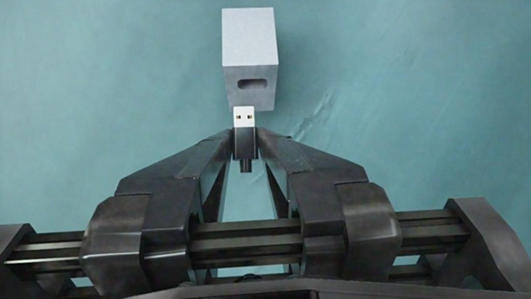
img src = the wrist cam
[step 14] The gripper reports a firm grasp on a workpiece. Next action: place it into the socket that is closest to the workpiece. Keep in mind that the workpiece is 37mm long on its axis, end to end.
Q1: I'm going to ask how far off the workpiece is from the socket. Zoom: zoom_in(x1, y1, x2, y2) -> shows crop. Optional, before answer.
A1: zoom_in(150, 40, 290, 180)
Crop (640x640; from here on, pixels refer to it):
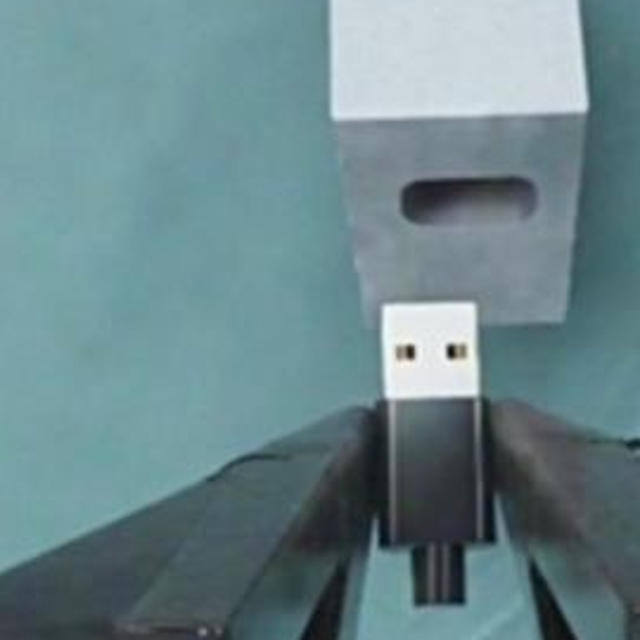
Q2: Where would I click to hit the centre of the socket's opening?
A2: (469, 202)
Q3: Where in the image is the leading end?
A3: (429, 310)
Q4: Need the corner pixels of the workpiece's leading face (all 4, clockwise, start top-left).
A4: (380, 305), (478, 303), (477, 314), (381, 317)
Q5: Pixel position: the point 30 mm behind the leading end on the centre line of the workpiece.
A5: (437, 549)
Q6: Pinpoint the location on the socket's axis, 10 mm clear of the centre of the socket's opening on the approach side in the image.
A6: (472, 269)
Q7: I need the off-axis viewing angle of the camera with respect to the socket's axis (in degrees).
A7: 55°
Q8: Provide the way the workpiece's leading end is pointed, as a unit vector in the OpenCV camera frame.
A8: [-0.05, -0.98, 0.18]
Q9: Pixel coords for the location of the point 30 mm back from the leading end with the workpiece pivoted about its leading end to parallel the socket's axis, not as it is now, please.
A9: (438, 535)
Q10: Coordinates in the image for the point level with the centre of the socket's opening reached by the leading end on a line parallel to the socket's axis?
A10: (426, 216)
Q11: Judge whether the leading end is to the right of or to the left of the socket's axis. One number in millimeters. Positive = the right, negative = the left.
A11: -5.6
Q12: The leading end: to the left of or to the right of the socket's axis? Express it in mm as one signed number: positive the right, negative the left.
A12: -5.6
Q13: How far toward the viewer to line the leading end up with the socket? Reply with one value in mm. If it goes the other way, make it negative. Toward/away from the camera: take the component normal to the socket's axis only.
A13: 2.8
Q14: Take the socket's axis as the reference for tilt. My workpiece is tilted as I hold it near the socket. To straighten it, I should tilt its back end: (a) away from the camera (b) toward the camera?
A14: b
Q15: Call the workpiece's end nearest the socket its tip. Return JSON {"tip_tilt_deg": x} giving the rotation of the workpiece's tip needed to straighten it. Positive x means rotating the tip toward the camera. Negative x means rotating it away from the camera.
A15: {"tip_tilt_deg": -13}
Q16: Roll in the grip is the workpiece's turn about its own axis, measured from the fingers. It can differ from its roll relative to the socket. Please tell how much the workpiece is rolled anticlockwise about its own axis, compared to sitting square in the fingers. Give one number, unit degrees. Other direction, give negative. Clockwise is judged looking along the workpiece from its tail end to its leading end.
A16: -1
